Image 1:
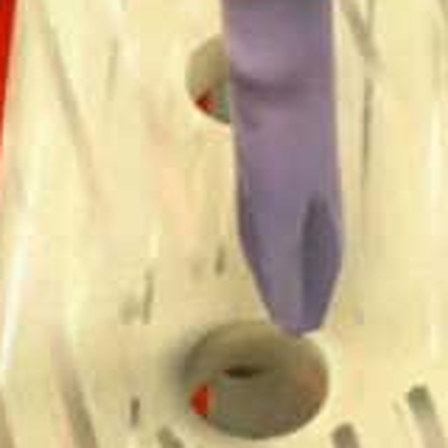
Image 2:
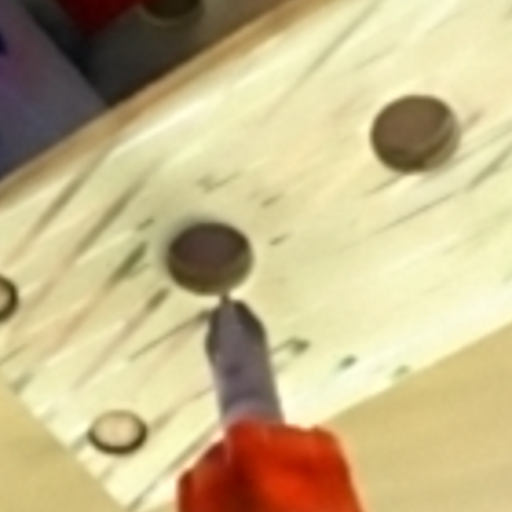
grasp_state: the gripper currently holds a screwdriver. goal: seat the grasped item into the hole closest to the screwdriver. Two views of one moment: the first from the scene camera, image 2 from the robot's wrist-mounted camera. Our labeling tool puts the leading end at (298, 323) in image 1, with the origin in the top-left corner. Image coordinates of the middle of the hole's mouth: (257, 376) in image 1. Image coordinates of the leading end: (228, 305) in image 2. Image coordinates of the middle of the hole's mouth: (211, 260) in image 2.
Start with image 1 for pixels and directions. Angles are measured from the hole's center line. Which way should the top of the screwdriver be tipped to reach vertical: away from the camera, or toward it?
toward

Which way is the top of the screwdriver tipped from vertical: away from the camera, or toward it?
away

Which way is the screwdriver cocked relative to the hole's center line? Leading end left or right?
right

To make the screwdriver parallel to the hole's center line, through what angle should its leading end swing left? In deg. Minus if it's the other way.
6

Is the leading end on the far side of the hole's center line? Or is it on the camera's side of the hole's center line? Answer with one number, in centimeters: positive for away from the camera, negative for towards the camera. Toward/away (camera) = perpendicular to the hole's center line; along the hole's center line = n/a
0.05
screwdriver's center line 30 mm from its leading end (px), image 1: (282, 106)
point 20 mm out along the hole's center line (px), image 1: (264, 261)
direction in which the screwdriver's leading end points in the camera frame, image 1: [0.10, 0.65, 0.75]
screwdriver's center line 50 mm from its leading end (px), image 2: (262, 472)
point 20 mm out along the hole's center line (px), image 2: (219, 328)
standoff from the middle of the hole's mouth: 0.94 cm
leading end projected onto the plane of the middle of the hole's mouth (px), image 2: (224, 274)
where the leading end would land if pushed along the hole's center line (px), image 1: (293, 375)

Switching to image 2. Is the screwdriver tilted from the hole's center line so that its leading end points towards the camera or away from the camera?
away

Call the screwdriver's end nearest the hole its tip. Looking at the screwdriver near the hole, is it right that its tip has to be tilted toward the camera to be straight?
Yes
